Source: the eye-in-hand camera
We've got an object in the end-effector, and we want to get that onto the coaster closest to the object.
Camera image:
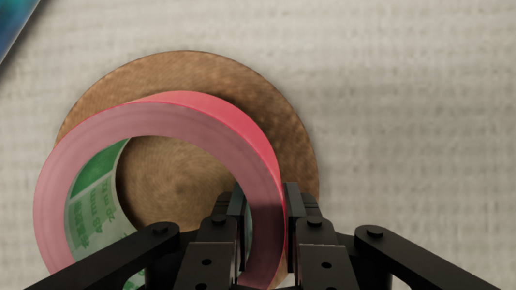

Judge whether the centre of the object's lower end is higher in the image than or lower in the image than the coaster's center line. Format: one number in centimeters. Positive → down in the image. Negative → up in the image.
-0.5
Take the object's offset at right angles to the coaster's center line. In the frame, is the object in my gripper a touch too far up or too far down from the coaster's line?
up
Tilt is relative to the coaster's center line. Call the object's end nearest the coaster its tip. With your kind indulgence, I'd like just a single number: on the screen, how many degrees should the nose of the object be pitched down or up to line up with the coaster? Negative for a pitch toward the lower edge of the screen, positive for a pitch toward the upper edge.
-7°
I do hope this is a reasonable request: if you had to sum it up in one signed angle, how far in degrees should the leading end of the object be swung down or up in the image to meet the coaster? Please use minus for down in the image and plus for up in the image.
-7°
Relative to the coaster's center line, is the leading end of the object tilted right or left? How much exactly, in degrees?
Right, 1 deg
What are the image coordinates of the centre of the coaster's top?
[181, 188]
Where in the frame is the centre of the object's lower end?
[185, 185]
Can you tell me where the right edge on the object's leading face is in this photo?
[280, 187]
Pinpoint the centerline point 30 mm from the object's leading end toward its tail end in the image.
[168, 210]
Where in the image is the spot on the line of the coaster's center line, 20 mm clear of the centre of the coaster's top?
[172, 198]
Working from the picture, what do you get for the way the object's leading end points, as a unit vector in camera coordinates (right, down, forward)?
[0.05, -0.16, 0.99]
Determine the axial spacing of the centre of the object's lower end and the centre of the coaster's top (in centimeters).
1.4 cm
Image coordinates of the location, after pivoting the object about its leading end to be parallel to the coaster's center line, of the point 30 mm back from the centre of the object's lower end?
[169, 202]
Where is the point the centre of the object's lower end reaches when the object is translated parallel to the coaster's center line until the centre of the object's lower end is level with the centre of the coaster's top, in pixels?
[190, 179]
